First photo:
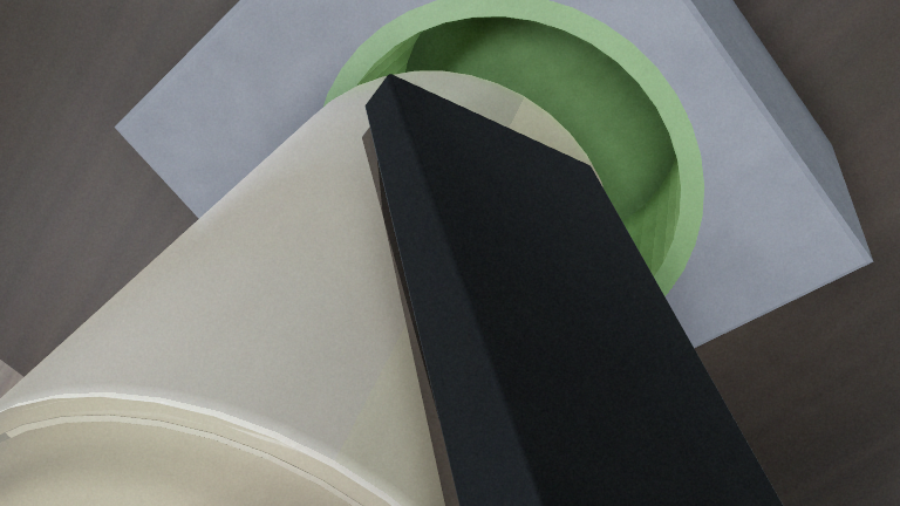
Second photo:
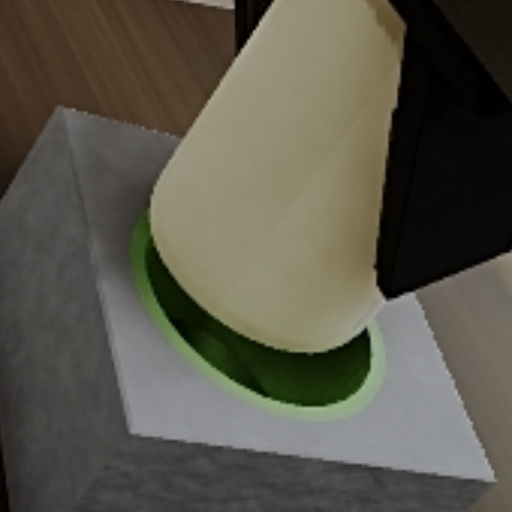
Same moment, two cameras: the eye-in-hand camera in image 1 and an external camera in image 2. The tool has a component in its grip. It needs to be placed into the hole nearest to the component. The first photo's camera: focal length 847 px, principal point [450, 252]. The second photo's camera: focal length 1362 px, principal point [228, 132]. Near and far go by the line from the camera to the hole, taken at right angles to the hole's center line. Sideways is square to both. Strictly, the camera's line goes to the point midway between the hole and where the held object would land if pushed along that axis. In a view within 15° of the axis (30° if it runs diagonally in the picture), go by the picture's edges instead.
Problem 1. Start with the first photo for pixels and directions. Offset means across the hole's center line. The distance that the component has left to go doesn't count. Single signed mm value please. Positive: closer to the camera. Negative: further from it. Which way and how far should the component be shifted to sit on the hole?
8.3
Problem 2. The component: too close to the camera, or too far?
Too far
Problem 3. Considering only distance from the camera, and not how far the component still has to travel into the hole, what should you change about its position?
Move it closer to the camera
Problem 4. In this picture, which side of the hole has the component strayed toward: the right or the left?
It has strayed toward the left.
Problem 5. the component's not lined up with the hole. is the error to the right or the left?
to the left
